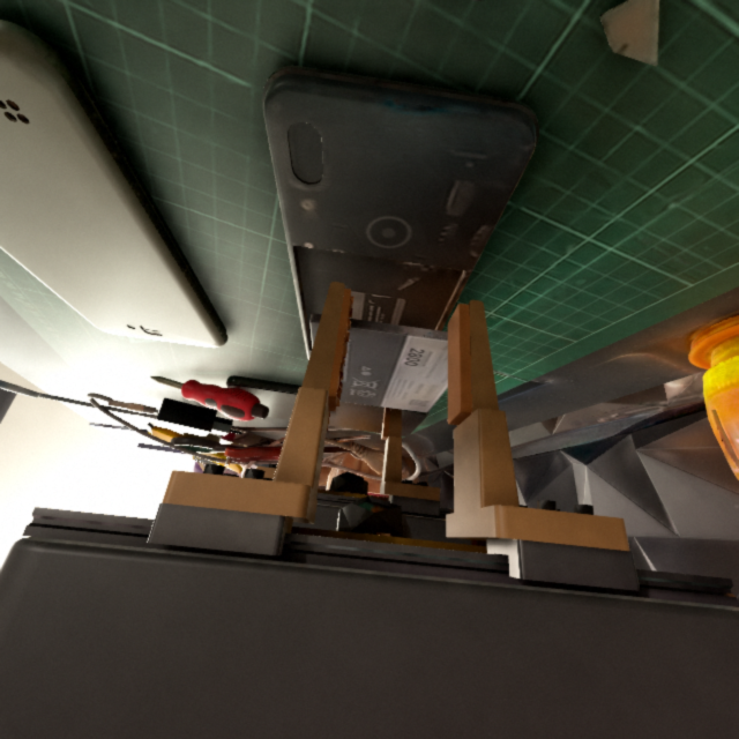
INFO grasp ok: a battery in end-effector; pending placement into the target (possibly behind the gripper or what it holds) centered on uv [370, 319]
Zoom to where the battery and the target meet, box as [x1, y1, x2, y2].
[230, 100, 630, 500]
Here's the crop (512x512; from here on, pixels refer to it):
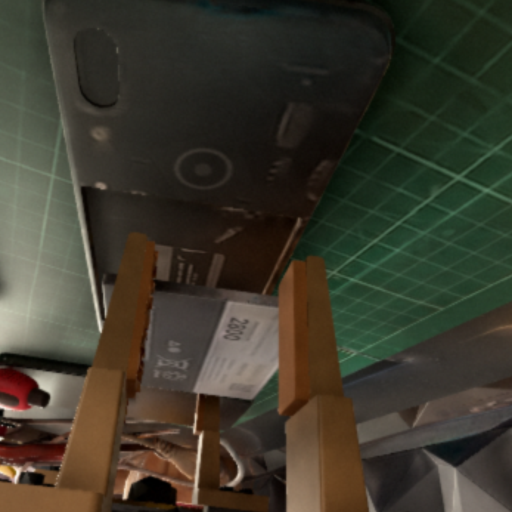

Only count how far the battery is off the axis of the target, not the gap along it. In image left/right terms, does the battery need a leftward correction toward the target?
Yes

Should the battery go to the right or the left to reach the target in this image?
The left

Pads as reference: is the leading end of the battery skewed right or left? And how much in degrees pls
Can't tell exactly from this view: probably between 12° left and 20° right. A closer look or another angle would help.

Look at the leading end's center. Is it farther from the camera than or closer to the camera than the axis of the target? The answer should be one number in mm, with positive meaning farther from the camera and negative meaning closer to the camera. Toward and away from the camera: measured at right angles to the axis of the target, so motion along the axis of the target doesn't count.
+3.9

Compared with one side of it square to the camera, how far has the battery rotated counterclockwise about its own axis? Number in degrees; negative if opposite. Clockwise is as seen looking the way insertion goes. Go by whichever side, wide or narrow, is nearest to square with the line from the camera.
-5

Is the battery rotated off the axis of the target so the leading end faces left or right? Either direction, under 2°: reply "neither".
neither

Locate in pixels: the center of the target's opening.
(180, 280)

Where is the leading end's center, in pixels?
(195, 345)

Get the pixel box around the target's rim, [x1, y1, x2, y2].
[79, 185, 304, 340]

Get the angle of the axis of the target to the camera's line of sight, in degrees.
58°

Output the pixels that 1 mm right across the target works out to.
2.8

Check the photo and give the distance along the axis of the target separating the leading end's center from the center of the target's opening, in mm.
22.8 mm

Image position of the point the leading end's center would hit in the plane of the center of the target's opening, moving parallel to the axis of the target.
(201, 288)
